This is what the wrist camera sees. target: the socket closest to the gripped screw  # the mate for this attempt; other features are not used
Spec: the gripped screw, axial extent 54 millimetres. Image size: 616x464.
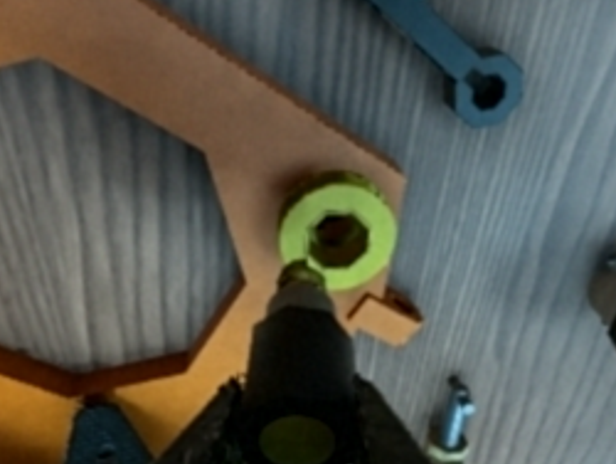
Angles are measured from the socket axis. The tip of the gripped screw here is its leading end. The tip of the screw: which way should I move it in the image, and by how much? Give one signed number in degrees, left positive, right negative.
6°

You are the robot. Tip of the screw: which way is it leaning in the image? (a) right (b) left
a

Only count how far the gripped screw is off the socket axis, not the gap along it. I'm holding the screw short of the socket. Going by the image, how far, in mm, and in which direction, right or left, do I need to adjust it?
12 mm, right

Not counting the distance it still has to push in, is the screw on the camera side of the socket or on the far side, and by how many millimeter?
On the camera side, 6 mm.

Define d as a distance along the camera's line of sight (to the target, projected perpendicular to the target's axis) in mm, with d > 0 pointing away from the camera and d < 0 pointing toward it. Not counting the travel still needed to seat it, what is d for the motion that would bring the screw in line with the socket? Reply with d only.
6

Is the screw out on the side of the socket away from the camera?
No

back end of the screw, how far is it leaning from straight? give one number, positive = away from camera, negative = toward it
-2°
